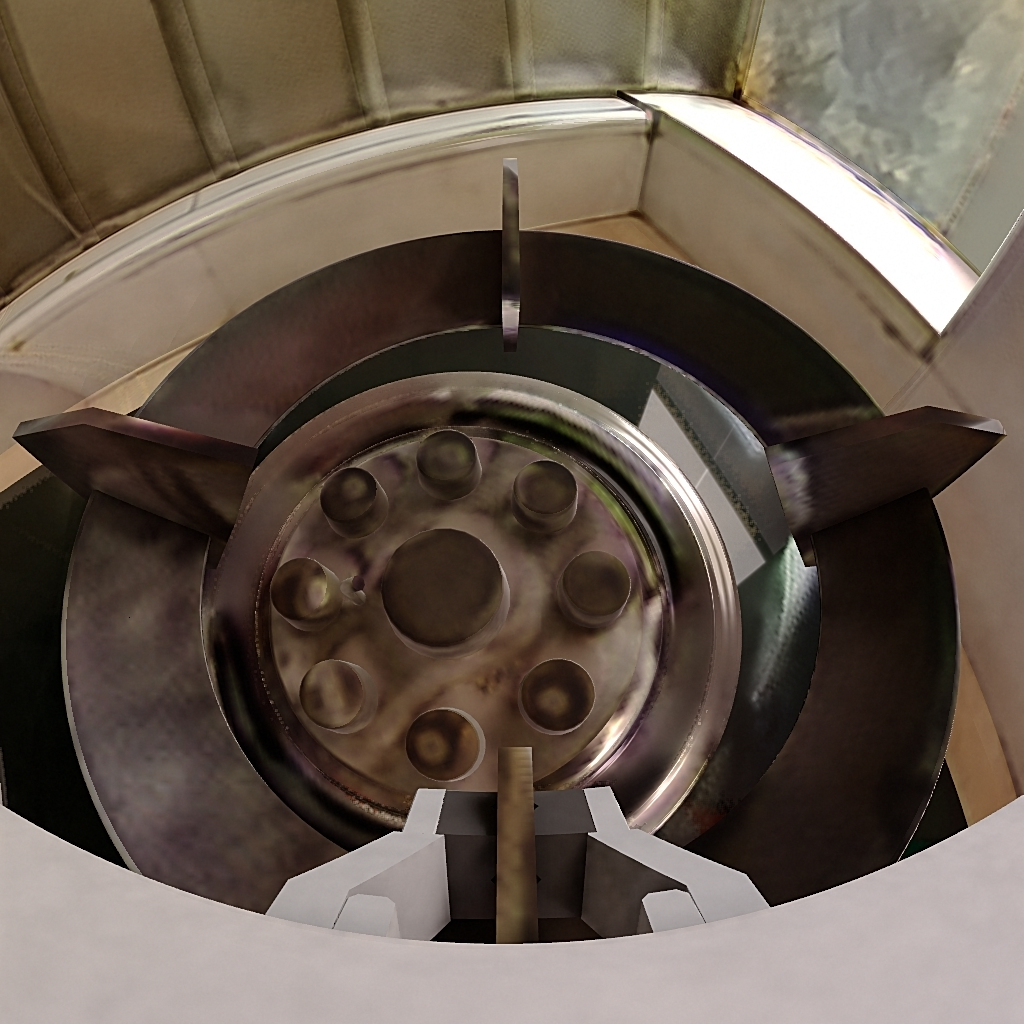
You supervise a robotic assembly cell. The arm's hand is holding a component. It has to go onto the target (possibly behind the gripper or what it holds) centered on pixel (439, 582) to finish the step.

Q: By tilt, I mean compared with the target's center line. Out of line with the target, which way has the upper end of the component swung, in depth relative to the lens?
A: Away from the lens

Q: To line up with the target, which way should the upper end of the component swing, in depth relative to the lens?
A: Toward the lens

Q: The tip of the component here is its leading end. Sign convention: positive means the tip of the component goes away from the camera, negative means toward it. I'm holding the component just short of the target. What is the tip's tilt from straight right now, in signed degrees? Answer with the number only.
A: -6.1

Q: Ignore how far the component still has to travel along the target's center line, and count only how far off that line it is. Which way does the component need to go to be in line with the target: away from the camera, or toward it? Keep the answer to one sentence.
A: It needs to go away from the camera.

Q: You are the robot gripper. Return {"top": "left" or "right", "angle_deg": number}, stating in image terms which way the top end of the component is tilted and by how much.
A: {"top": "right", "angle_deg": 2.0}

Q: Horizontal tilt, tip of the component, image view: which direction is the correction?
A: Right

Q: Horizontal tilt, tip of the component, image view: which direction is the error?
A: Left

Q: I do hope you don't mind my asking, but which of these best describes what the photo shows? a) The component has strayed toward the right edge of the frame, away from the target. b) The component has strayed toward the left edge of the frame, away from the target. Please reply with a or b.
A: a

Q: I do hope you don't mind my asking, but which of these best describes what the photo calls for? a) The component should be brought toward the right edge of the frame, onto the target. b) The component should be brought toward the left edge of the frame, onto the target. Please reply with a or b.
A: b

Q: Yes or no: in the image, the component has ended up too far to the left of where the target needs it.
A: No
